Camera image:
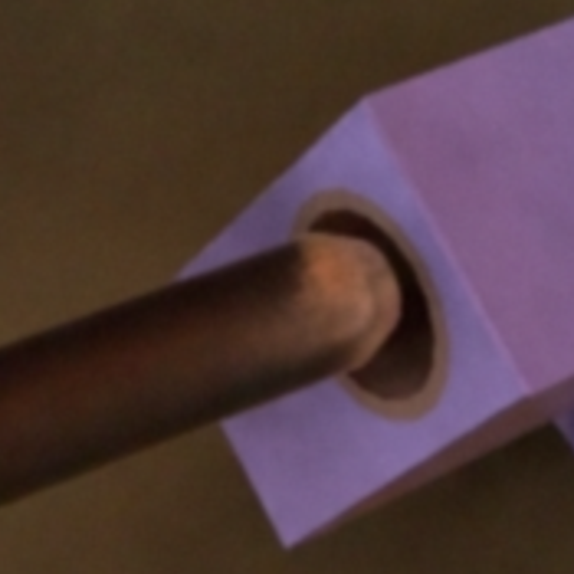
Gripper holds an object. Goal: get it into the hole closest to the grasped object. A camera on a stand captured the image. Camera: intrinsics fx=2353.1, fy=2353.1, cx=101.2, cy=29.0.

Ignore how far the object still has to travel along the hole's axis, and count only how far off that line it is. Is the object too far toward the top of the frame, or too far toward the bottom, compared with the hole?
Too far toward the top
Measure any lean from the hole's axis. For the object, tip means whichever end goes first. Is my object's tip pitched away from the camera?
No.
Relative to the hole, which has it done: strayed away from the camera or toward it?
toward
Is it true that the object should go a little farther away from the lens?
Yes
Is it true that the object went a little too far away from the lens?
No
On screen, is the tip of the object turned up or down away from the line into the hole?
down
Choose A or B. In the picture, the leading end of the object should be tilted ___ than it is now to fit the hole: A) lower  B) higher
B
